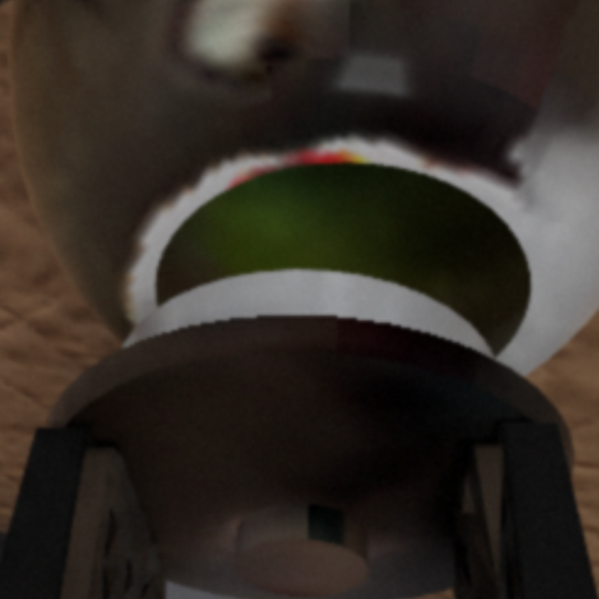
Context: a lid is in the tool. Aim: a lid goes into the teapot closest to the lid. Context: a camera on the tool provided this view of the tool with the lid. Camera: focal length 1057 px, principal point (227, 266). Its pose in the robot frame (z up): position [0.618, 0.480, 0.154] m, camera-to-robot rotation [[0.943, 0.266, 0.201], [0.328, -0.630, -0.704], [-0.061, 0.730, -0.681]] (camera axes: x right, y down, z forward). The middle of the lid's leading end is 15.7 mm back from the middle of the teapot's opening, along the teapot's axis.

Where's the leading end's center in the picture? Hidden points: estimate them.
(305, 392)
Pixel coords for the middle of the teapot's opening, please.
(339, 301)
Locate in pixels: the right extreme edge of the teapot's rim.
(530, 302)
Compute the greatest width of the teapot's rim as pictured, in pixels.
376 px
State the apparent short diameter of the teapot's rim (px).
249 px
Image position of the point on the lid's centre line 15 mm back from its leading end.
(301, 541)
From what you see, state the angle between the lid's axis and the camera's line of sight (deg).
56°
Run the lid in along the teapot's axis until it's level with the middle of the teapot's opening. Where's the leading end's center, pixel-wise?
(306, 269)
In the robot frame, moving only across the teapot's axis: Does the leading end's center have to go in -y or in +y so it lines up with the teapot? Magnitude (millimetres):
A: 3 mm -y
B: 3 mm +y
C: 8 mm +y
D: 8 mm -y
A
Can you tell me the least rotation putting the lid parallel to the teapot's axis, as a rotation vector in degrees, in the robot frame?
[-3, -1, 0]
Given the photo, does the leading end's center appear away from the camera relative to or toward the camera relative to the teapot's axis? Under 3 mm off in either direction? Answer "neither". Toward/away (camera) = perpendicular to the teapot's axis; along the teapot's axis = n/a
toward
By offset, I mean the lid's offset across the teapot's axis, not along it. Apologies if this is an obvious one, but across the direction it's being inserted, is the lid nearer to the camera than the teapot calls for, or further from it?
nearer
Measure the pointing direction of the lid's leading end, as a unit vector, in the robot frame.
[-0.01, 0.05, -1.00]
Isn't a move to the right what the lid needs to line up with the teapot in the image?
Yes
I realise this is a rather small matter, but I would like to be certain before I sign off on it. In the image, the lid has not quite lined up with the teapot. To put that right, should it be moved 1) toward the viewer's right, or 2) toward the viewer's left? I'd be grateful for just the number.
1
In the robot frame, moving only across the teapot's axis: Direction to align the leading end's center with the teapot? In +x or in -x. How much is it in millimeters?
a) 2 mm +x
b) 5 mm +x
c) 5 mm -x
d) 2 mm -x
b
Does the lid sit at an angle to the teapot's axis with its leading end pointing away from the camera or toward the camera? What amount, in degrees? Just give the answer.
toward, 3°
